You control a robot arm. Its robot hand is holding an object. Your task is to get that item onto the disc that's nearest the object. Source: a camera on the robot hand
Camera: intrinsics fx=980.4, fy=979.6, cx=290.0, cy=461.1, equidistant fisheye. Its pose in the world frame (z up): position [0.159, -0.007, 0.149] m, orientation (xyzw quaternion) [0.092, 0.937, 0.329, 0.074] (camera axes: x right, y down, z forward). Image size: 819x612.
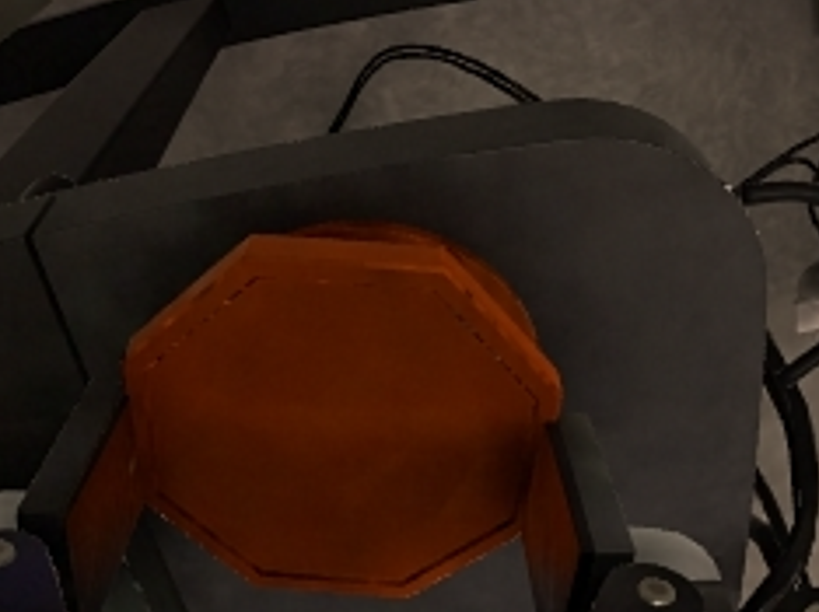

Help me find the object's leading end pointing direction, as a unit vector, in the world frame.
[-0.02, 0.00, -1.00]

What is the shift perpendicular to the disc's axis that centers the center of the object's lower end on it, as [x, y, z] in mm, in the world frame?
[-0.7, 12.7, 0.0]

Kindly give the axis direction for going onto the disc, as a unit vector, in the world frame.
[0.00, 0.00, -1.00]

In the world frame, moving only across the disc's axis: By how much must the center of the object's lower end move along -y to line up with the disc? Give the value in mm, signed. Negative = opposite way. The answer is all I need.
-12.7

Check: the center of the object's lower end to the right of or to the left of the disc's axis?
left

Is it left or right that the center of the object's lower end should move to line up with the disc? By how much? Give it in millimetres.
right, 3.5 mm

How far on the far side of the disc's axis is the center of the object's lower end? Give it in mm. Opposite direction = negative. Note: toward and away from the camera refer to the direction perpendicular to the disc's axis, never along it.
-12.2

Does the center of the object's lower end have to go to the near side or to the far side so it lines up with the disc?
far side

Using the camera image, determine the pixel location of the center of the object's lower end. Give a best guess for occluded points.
(340,422)

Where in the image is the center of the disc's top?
(362,393)

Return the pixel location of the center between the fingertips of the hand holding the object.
(339,436)

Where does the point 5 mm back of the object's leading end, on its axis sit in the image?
(338,442)

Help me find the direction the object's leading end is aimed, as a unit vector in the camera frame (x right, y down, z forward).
[0.09, -0.63, 0.77]

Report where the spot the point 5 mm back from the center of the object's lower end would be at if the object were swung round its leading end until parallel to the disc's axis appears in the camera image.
(338,442)
